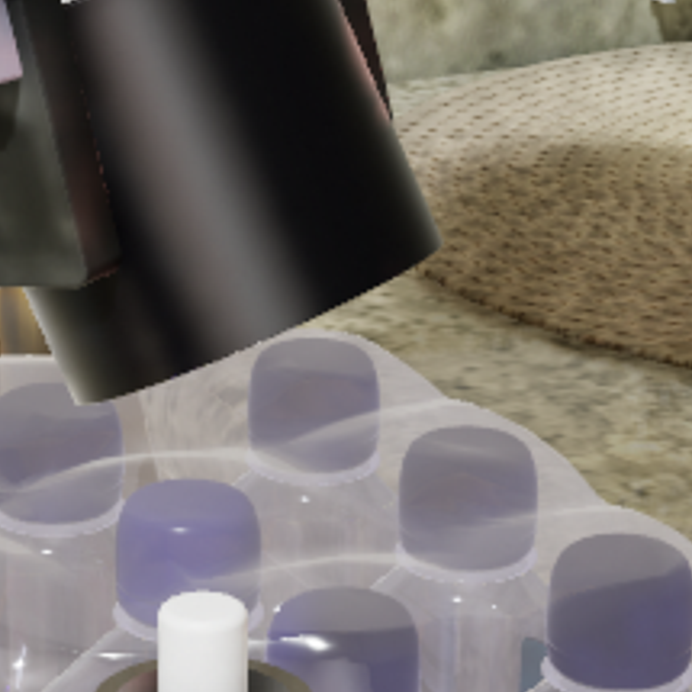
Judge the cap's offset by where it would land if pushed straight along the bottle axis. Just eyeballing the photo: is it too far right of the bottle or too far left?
It's too far right.
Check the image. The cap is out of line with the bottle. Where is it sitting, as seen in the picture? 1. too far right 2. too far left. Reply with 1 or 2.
1
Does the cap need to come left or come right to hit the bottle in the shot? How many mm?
Left, 7.5 mm
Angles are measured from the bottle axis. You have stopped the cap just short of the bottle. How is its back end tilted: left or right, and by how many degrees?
Left, 24°
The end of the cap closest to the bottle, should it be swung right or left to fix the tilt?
It should be swung left.
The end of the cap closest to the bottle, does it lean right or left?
It leans right.
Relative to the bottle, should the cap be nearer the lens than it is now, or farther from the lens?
Farther
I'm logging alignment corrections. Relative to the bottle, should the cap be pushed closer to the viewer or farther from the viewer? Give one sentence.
It should be pushed farther from the viewer.
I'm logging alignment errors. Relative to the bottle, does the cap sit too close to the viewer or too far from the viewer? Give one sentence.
It sits too close to the viewer.
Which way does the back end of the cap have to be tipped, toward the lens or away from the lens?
Toward the lens
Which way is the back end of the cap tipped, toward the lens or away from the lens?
Away from the lens
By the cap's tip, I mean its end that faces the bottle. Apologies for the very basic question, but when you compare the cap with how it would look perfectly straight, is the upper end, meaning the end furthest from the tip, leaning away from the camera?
Yes
